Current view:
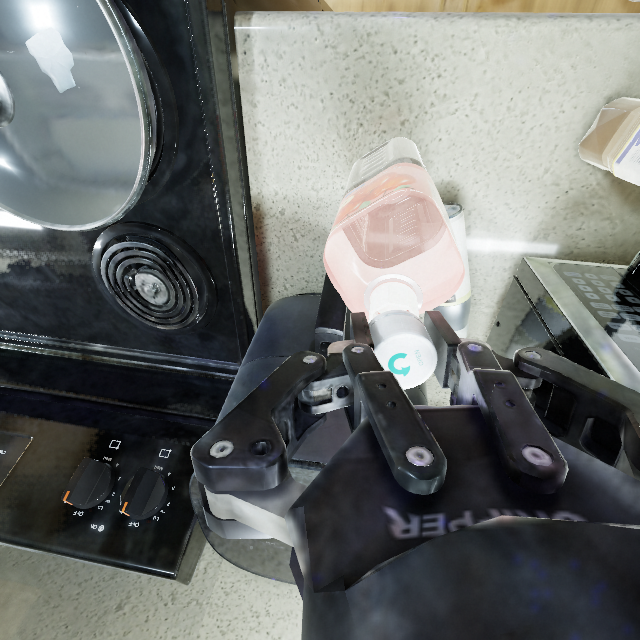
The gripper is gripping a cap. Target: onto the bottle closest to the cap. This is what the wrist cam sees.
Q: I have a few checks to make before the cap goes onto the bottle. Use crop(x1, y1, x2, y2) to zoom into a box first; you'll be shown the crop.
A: crop(350, 270, 460, 380)
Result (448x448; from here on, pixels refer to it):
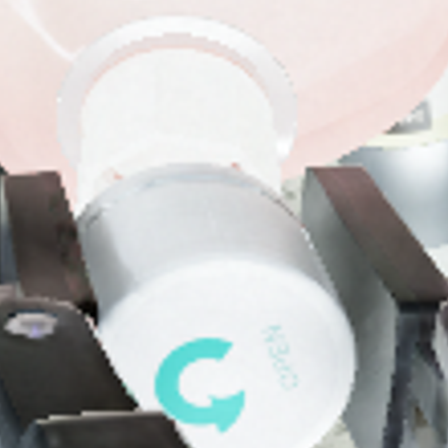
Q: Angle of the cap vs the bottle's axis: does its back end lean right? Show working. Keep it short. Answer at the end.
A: Leading end at (181,274)
20 mm back along its center line: (213,362)
If it were straight, that would be at (183,386)
The difference has a component of 30.3 px right
At about 9.2 px/mm, that's 30.3 / 9.2 = 3.3 mm
Its back end leans asin(3.3 / 20) = 9° that way, so its leading end points left
=> Yes
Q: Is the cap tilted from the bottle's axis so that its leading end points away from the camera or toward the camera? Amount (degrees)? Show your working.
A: If it were straight, the cap would be seen about 39° from end-on
It's seen about 31° from end-on
Its back end leans 39 - 31 = 8° toward the camera, so its leading end points away from the camera
=> Away, 8°
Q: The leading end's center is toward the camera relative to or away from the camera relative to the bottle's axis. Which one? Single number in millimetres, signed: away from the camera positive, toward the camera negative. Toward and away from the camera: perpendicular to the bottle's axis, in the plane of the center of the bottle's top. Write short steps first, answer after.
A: Leading end at (181,274), bottle at (174,217)
Gap along the axis ≈ 7.0 mm
Pushed straight on, it lands at (180,239)
Its miss has a component of 22.4 px away from the camera
Scale that way ≈ 6.27 px/mm
Offset = 22.4 / 6.27 = 3.6 mm
=> 3.6
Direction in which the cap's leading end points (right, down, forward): [0.02, -0.44, 0.90]
